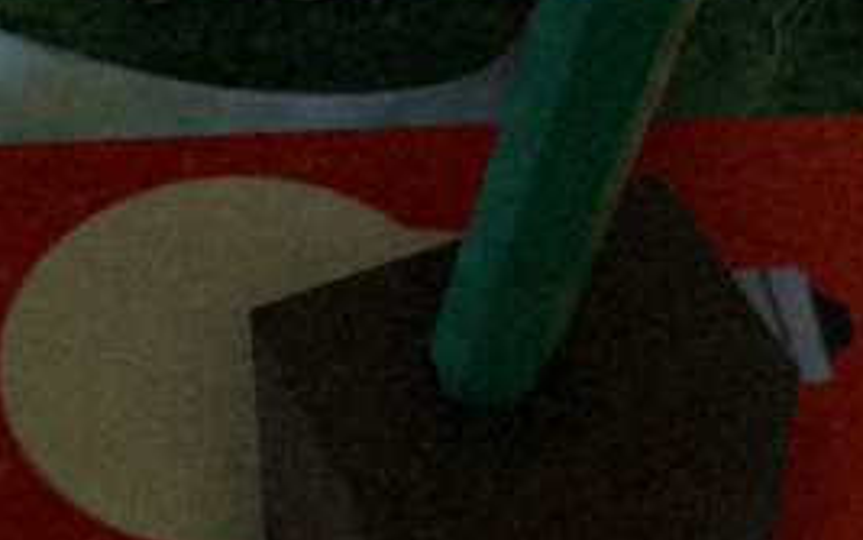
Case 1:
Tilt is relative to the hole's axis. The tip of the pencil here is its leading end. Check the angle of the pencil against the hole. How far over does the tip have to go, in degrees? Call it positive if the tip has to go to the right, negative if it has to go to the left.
+8°
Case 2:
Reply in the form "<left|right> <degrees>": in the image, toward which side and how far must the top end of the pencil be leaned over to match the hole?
left 8
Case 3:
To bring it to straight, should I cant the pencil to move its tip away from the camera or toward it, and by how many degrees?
Tip toward the camera, 13°
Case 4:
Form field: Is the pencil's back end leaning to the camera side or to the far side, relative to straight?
The back end leans 13° to the camera side.
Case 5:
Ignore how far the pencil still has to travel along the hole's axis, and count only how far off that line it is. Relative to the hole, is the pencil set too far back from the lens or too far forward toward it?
Too far forward toward the lens, 2.3 mm.
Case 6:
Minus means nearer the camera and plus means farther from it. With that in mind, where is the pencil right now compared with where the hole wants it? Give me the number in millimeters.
-2.3 mm
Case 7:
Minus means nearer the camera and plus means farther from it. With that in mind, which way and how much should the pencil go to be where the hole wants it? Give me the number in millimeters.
+2.3 mm
